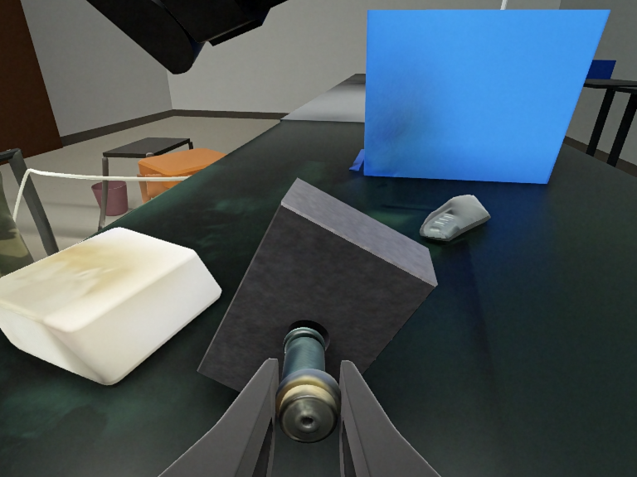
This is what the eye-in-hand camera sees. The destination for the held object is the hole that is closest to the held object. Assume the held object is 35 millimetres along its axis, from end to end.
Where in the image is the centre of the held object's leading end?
(304, 345)
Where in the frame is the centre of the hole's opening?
(307, 338)
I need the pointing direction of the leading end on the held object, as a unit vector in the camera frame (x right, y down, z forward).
[-0.01, -0.28, 0.96]
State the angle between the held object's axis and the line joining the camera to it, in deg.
32°
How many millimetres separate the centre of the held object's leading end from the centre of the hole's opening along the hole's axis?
6.6 mm
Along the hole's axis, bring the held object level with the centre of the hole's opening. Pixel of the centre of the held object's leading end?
(307, 332)
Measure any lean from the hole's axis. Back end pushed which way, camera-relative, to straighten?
Away from the camera.
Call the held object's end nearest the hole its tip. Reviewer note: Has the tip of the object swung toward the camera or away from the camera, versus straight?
The tip has swung 12° away from the camera.
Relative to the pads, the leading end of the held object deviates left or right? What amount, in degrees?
left, 1°
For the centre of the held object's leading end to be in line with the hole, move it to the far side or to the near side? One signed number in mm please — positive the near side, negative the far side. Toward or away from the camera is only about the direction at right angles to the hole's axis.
-2.4
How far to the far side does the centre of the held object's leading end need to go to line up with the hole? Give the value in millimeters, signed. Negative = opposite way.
2.4
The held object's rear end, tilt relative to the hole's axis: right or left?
right
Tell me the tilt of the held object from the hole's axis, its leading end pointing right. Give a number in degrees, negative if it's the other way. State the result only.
-7
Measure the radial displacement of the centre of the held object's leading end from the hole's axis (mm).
2.5 mm
